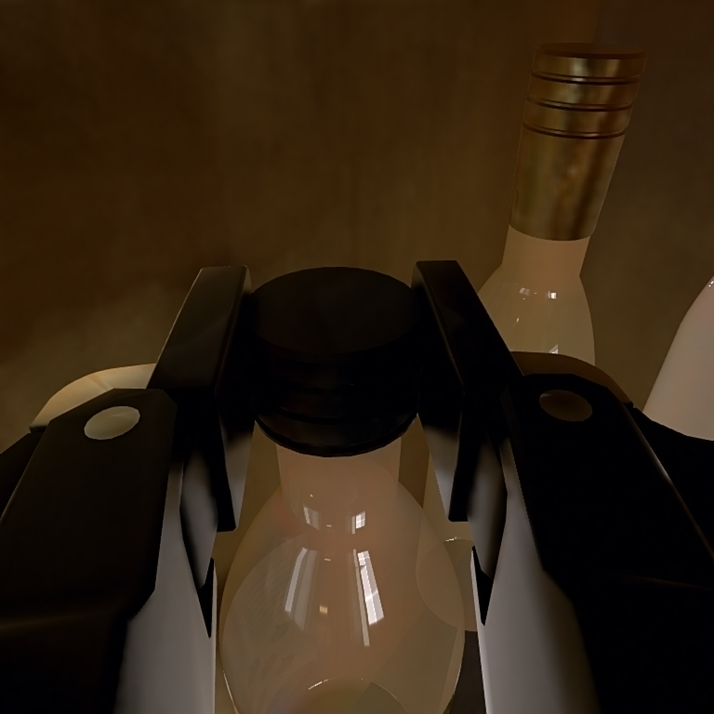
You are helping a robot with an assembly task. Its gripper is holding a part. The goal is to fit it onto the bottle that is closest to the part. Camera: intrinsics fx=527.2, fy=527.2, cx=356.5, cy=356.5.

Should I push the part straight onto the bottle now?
No. Shift the part 4.8 mm to the far side. Then slide it straight on.

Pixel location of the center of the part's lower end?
(335, 397)

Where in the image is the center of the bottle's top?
(338, 436)

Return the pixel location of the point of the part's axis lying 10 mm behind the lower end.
(334, 351)

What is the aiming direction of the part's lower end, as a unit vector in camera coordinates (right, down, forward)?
[0.00, 0.82, 0.57]

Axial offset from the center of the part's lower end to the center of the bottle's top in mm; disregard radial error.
14.3 mm

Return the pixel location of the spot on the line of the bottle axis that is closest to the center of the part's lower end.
(337, 380)

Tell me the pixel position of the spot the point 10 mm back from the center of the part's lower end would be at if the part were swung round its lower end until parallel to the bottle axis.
(334, 351)

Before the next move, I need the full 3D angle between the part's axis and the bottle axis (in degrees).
2°
